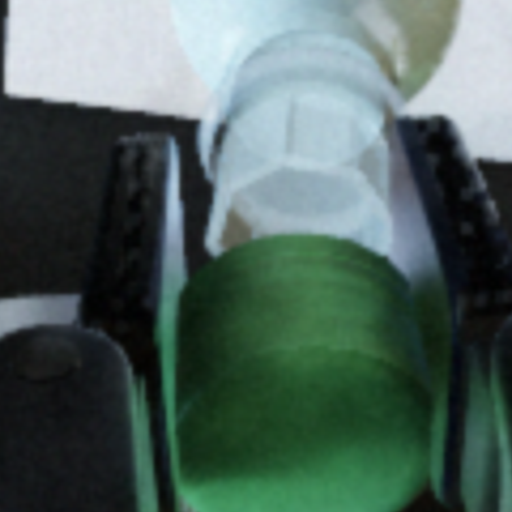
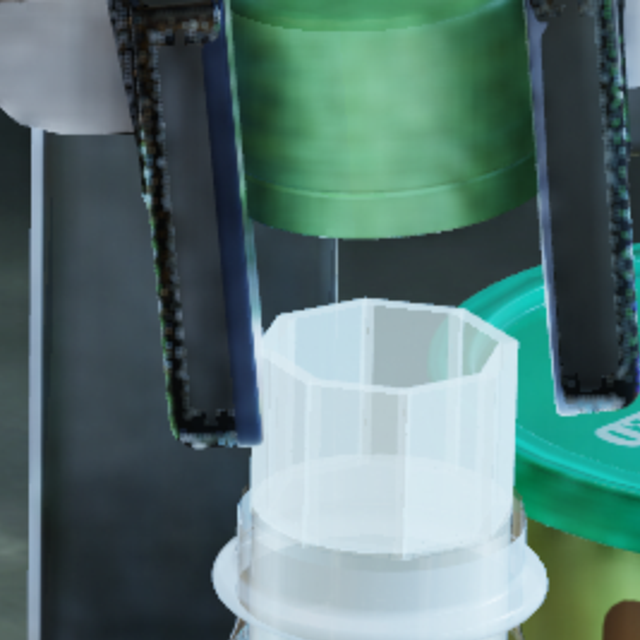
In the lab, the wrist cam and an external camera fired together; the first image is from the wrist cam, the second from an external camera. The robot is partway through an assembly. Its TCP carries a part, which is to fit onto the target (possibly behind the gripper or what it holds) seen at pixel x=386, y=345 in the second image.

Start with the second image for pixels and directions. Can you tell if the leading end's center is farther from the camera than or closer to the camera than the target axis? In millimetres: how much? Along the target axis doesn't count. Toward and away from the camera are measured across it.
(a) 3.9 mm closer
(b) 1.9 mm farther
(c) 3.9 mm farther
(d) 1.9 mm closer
c
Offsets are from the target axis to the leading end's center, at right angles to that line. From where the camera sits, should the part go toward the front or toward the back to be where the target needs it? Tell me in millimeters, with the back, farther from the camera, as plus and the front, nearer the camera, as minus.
-3.9 mm
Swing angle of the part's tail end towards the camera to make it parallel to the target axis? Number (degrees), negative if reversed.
-1
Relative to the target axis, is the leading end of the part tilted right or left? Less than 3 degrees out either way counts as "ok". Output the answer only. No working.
right
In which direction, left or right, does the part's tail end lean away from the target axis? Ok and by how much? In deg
6 degrees left
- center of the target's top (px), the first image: (300, 235)
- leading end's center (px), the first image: (295, 337)
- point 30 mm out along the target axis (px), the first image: (285, 431)
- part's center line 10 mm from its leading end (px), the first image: (301, 403)
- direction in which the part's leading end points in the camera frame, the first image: [0.00, -0.36, 0.93]
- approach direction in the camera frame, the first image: [0.09, -0.38, 0.92]
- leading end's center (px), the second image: (389, 177)
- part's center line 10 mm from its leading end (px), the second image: (380, 56)
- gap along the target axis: 12.5 mm
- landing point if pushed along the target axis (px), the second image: (385, 327)
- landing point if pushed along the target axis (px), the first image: (300, 264)
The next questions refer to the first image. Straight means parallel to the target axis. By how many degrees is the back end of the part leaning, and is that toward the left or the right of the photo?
5°, toward the right.
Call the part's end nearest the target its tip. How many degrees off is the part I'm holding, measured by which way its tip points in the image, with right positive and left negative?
-5°
